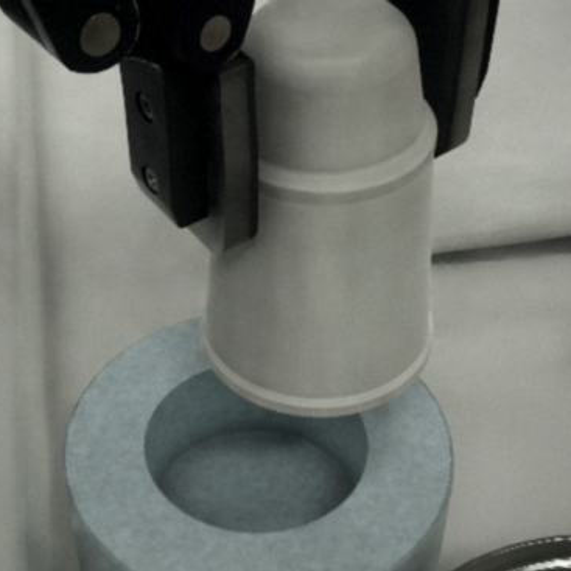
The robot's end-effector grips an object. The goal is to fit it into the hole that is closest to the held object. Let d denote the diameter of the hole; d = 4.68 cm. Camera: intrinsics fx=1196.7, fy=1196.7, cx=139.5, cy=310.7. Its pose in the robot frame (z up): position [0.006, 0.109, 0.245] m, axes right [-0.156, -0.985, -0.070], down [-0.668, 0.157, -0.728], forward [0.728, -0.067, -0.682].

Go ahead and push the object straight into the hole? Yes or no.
No. Move the object 11.8 mm to the left and 7.9 mm toward the viewer. Then slide it straight in.
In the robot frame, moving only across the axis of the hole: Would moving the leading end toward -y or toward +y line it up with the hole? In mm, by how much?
+y, 13.4 mm
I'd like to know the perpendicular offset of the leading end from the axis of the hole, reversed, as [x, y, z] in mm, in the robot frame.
[-4.7, 13.4, 0.0]
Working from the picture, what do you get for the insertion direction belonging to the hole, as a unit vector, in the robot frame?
[0.00, 0.00, -1.00]
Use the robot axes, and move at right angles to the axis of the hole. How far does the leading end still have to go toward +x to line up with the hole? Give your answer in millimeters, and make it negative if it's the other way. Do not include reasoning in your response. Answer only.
-4.7
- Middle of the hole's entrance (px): (255, 441)
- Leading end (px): (314, 332)
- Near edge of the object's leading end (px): (315, 418)
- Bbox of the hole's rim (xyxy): [144, 361, 368, 533]
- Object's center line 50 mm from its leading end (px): (323, 124)
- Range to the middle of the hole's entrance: 25.4 cm
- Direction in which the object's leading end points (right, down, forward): [0.07, 0.72, 0.69]
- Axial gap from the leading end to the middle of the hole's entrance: 24.7 mm
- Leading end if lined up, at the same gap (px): (254, 359)
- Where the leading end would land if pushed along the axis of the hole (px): (311, 415)
